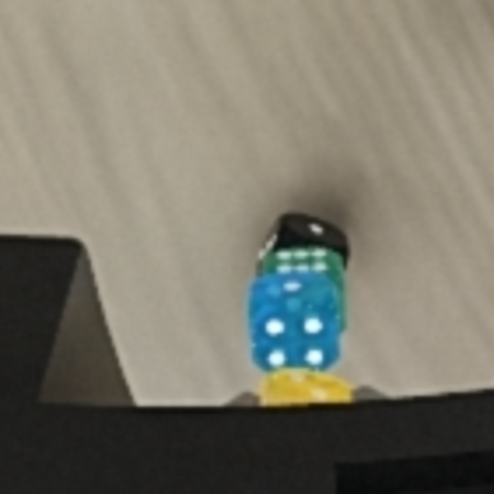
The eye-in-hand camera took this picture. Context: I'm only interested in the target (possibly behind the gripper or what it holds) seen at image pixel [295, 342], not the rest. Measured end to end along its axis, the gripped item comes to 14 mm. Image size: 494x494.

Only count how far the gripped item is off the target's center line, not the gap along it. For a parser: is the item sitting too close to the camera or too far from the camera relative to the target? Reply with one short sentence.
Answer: It is too far from the camera.
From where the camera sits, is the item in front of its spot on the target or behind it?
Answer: behind
